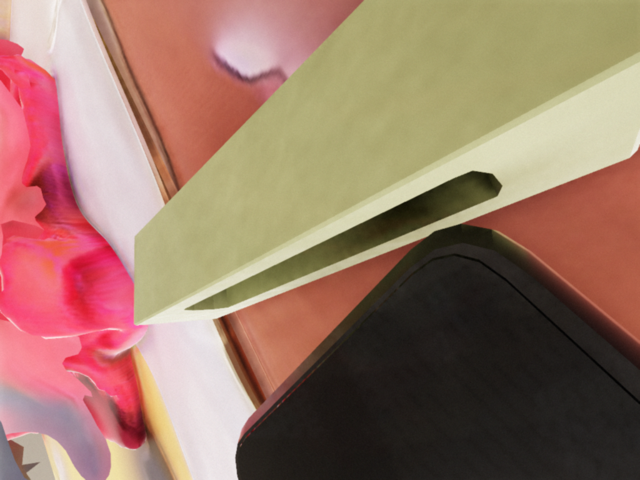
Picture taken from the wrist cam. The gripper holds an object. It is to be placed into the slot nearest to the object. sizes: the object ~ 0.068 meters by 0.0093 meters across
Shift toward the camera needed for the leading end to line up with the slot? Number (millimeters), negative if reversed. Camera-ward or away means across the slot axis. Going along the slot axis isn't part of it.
+0.4
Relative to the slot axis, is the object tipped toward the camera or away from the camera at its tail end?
toward
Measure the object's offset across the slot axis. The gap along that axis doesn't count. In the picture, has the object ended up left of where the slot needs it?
No
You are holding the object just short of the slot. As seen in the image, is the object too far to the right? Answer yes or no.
Yes
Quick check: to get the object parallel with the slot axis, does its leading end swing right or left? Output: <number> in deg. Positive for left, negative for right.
-20
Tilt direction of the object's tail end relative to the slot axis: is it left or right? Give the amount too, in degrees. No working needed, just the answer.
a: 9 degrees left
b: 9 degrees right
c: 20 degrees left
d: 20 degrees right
d
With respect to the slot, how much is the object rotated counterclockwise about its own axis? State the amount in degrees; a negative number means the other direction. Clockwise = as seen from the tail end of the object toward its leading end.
+2
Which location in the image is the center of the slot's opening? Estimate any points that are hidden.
[295, 269]
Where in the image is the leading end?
[319, 349]
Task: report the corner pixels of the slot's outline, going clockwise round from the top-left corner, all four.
[179, 311], [484, 163], [507, 192], [225, 308]
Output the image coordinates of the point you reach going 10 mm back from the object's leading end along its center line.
[352, 404]
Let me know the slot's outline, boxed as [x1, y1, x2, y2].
[179, 163, 507, 311]
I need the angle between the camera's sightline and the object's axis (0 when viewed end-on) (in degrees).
77 degrees
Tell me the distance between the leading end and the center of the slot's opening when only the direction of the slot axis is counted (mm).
15.0 mm
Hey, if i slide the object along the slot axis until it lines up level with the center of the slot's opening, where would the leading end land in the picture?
[304, 267]
